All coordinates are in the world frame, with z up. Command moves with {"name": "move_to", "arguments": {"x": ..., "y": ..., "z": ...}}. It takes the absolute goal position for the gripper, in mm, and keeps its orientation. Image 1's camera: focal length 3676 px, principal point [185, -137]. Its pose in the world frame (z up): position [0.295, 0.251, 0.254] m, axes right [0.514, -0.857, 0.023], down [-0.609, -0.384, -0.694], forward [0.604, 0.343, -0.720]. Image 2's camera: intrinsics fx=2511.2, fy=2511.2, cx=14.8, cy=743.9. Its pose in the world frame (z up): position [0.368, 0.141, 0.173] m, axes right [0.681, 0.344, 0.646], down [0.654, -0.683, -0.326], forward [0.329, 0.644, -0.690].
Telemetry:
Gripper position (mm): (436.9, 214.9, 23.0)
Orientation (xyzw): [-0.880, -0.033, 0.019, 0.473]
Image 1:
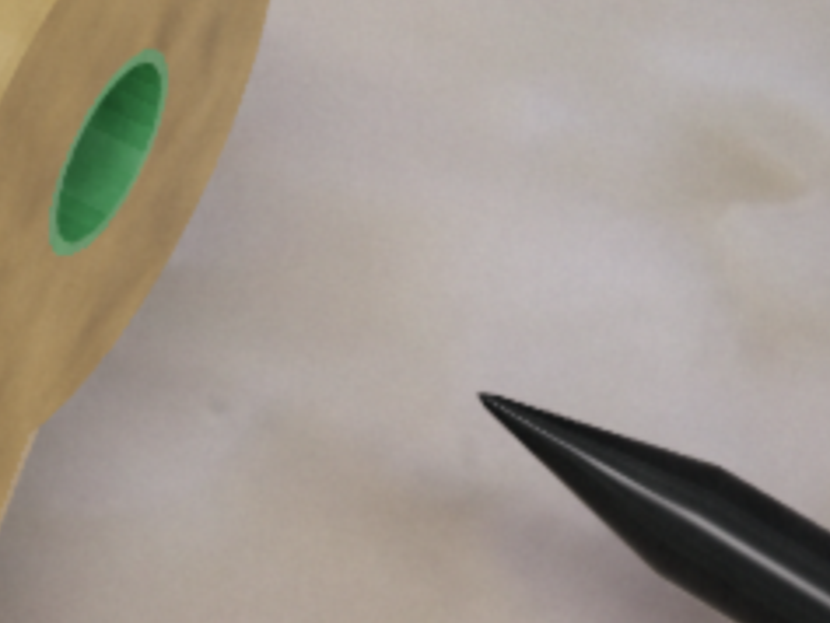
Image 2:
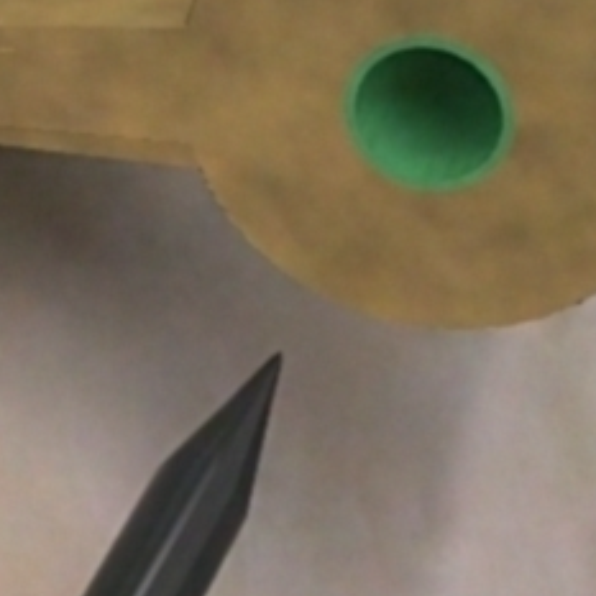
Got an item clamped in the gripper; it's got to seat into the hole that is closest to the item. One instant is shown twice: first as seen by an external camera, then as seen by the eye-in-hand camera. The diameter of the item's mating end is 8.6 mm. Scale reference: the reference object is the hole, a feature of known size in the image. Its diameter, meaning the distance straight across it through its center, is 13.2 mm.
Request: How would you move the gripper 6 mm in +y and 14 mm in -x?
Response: {"name": "move_to", "arguments": {"x": 422.9, "y": 220.9, "z": 23.0}}
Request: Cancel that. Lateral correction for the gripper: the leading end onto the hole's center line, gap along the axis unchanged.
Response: {"name": "move_to", "arguments": {"x": 435.8, "y": 214.9, "z": 31.1}}
